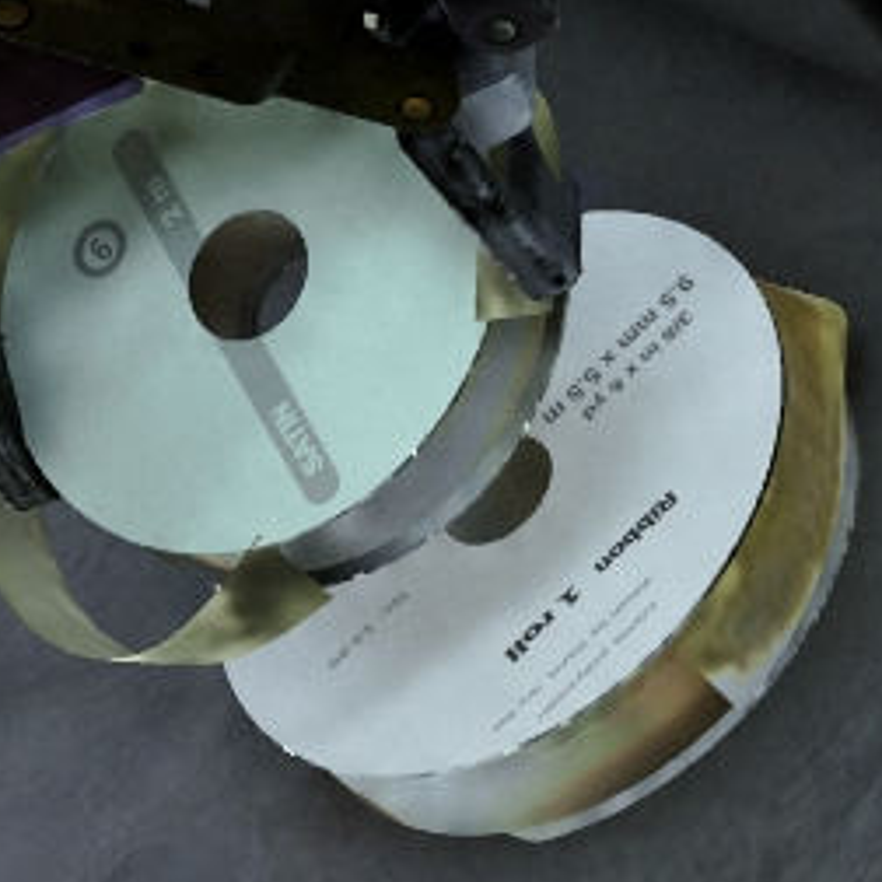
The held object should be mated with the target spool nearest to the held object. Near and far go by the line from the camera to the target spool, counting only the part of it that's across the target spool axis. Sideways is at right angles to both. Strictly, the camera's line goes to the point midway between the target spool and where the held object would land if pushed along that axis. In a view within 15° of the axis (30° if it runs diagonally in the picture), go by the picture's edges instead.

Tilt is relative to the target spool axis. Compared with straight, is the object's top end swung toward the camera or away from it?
The top end is swung toward the camera.
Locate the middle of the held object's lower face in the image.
(318, 317)
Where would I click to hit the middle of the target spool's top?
(492, 488)
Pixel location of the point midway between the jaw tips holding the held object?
(336, 391)
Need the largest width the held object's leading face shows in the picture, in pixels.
575 px
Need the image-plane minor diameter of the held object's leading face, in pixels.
464 px
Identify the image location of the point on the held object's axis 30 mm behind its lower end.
(209, 252)
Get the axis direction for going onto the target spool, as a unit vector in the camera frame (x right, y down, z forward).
[0.52, 0.54, 0.66]
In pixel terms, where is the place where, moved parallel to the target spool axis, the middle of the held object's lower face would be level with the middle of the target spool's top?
(488, 493)
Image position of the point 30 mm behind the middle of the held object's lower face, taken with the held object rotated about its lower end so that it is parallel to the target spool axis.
(202, 198)
